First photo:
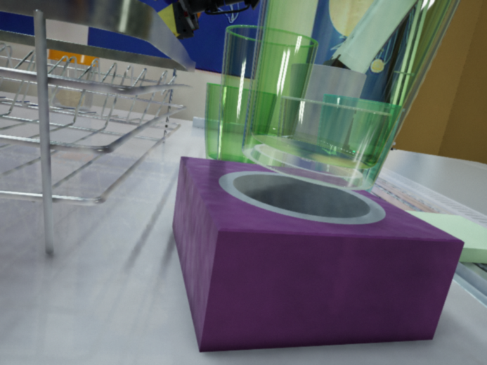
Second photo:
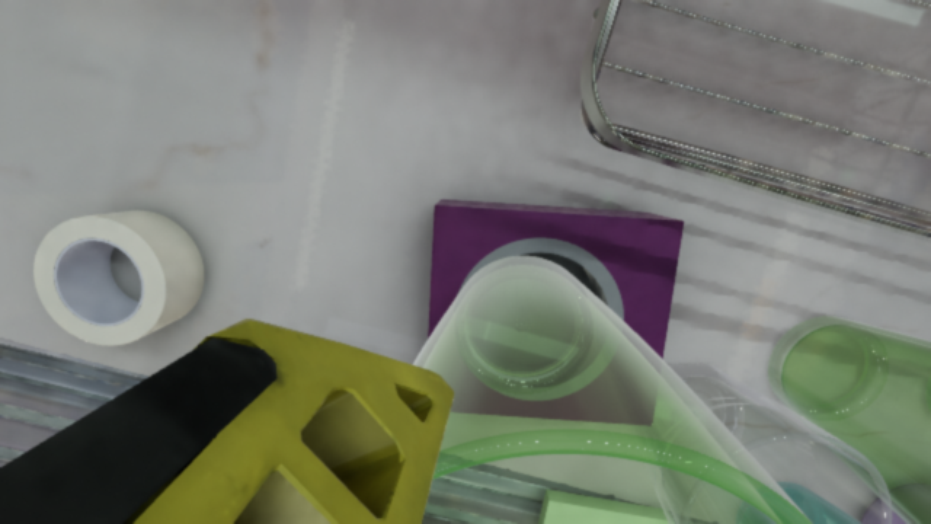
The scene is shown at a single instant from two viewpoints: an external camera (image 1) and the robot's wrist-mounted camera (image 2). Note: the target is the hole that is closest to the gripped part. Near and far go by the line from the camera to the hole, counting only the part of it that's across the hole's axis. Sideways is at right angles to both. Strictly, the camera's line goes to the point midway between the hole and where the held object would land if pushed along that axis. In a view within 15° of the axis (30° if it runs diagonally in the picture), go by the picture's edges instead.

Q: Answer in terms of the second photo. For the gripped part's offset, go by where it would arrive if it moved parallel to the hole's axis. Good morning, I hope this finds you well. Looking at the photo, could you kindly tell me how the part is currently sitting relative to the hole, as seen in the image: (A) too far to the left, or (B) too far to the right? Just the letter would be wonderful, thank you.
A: A

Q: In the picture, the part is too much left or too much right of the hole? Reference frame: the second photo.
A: Too much left

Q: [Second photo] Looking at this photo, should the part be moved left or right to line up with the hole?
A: It should be moved right.

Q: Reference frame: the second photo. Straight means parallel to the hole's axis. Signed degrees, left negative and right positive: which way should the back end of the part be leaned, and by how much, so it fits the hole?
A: +4°

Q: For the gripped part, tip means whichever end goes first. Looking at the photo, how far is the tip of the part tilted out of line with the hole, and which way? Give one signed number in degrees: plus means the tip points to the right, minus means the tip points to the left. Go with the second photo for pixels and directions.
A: 4°

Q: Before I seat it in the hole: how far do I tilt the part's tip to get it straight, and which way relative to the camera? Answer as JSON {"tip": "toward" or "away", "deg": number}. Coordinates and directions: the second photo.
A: {"tip": "away", "deg": 2}

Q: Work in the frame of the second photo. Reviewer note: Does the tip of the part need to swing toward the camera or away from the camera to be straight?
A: The tip needs to swing 2° away from the camera.

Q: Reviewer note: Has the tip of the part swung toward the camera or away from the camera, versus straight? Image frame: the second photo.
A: The tip has swung 2° toward the camera.

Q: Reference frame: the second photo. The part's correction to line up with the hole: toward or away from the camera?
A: Away

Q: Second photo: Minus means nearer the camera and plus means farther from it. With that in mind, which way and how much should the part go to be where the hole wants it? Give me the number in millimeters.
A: +8.2 mm
